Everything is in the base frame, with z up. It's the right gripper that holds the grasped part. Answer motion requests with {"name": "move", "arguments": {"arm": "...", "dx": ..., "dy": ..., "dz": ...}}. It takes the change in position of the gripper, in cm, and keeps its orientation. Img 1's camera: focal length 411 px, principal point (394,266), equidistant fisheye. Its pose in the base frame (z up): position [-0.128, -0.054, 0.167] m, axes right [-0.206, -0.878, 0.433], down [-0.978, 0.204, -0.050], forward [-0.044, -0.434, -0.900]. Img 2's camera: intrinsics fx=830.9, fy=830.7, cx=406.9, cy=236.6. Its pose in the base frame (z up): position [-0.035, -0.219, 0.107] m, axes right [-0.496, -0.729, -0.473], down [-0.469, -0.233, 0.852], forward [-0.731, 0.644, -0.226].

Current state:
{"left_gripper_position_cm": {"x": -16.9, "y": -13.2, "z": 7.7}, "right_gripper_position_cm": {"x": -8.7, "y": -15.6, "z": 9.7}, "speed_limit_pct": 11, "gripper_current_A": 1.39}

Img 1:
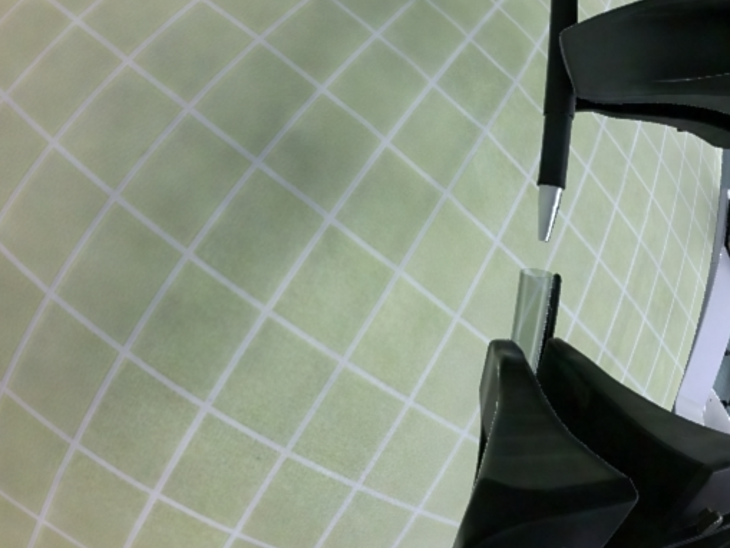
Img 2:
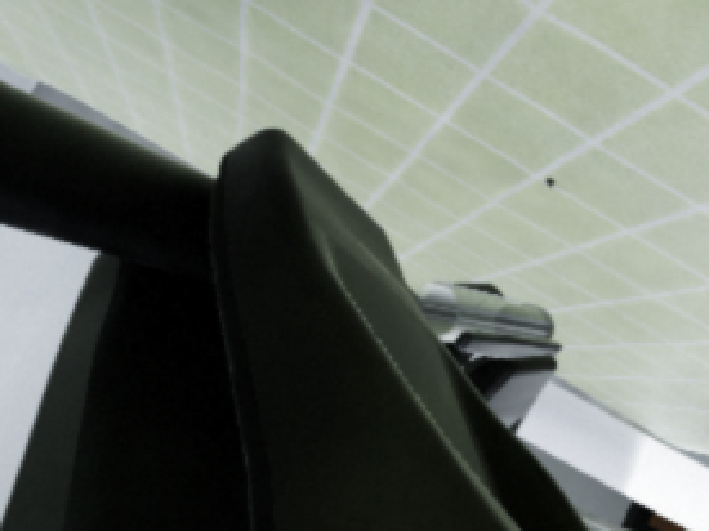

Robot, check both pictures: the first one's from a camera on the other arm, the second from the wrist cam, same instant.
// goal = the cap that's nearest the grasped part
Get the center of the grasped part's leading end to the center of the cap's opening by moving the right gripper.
{"name": "move", "arguments": {"arm": "right", "dx": -0.8, "dy": 0.3, "dz": -0.2}}
